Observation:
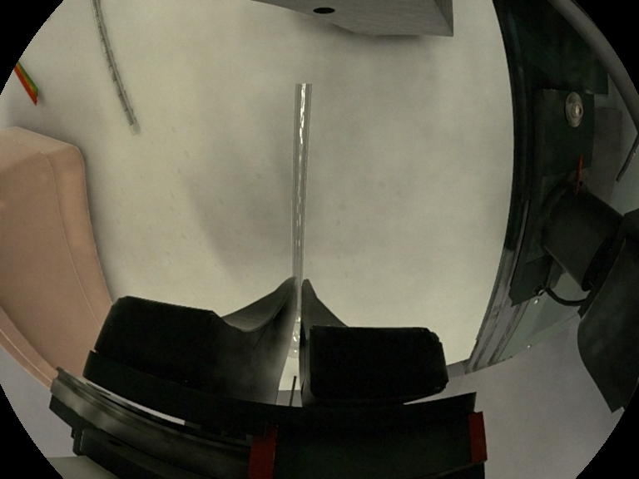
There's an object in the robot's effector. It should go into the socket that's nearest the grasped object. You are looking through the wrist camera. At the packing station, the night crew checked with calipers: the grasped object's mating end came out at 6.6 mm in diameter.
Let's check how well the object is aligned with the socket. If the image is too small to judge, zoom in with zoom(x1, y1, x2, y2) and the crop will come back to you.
zoom(200, 0, 410, 210)
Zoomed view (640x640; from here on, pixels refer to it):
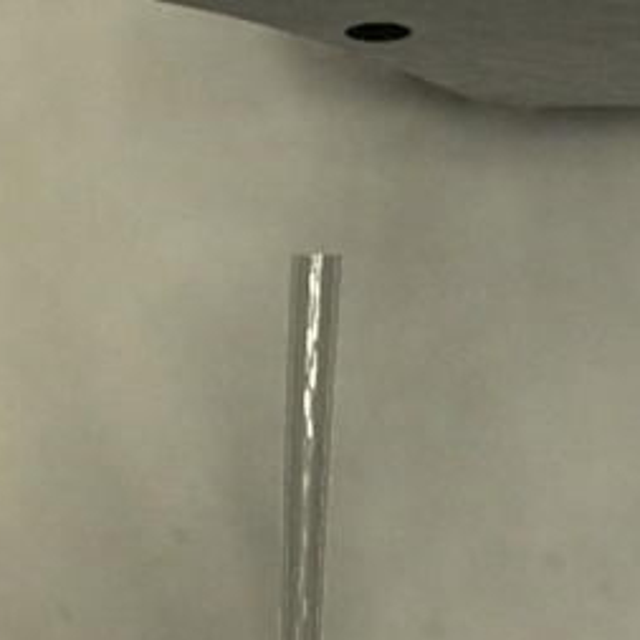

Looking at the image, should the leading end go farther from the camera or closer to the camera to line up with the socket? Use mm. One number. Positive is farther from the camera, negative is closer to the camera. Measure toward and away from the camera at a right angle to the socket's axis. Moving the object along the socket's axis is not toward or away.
-1.3

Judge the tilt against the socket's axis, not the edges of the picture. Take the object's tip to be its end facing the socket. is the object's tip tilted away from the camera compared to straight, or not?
no

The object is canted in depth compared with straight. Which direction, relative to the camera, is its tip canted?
Toward the camera
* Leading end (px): x=316, y=254
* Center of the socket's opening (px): x=378, y=32
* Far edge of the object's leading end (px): x=318, y=254
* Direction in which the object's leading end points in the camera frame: [0.07, -0.80, -0.60]
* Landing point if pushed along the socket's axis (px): x=311, y=37
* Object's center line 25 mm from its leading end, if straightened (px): x=323, y=441
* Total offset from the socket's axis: 8.2 mm
